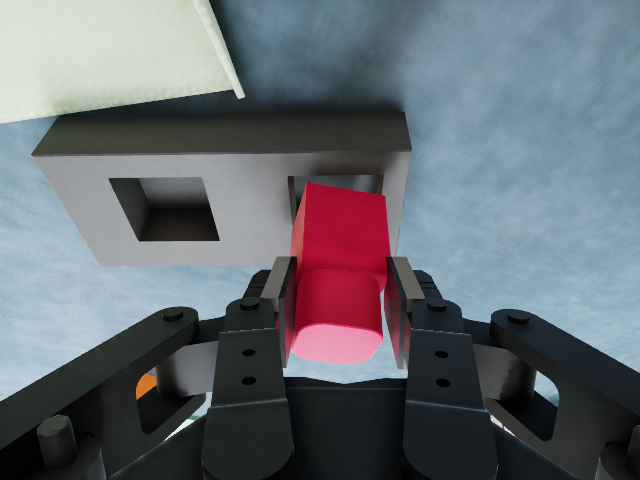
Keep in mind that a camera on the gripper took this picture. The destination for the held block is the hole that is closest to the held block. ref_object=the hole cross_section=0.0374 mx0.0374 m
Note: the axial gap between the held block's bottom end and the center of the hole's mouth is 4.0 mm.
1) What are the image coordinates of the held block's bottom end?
(336, 214)
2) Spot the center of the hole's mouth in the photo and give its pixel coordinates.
(335, 210)
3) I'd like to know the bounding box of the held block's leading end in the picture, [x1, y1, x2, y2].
[291, 180, 386, 243]
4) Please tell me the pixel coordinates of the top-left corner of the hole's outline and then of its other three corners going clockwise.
(287, 175), (383, 174), (377, 240), (293, 240)
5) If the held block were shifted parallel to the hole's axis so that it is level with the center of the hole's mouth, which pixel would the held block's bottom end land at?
(336, 207)
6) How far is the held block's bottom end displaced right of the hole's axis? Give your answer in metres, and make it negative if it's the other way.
+0.0004
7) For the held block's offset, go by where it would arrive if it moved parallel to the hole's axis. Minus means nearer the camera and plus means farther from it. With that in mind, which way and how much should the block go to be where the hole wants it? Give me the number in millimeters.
+1.5 mm
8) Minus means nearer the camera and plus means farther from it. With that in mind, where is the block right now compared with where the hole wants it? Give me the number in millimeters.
-1.5 mm
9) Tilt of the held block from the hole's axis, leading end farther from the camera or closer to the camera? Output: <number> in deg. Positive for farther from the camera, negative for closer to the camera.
-4
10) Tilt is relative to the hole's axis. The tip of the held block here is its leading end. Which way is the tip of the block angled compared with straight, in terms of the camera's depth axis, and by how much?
Toward the camera, 4°
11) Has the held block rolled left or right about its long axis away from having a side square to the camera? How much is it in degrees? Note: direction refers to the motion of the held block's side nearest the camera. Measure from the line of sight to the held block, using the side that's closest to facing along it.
15 deg right
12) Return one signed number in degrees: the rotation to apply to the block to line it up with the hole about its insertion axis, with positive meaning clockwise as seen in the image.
-15
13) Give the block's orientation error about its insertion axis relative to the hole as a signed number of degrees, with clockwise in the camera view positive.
15°
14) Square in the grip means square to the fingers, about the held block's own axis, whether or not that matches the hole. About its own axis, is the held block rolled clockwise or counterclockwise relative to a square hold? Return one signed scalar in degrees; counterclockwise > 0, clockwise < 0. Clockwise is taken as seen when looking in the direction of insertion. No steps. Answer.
-15
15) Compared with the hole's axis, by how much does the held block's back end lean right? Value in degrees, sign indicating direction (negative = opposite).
-1
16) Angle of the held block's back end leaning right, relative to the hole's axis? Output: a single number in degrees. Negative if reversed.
-1
